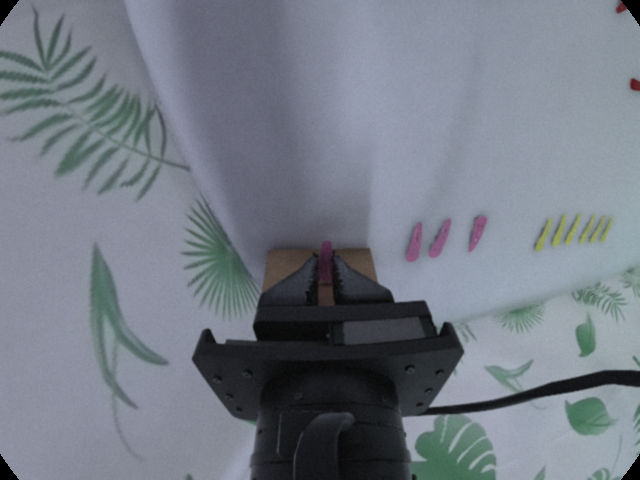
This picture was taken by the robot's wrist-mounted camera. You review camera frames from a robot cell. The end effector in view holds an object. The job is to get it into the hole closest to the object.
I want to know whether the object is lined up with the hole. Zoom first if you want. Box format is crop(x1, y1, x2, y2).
crop(280, 210, 380, 310)
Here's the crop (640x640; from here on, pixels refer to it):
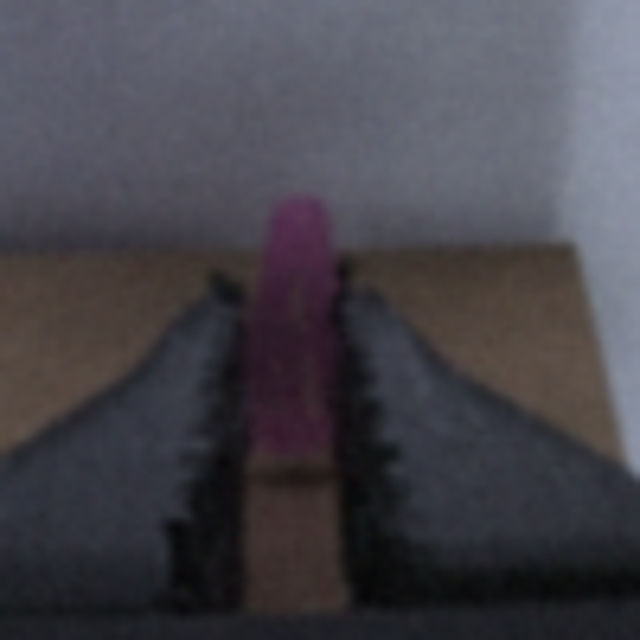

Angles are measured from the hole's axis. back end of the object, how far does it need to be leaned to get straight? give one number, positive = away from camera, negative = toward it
+10°
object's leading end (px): (288, 453)
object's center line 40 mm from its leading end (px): (300, 240)
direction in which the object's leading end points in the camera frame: [-0.01, 0.64, 0.77]
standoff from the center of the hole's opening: 7.1 mm
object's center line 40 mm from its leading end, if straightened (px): (291, 187)
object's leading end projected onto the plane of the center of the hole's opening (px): (288, 493)
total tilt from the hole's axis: 10°
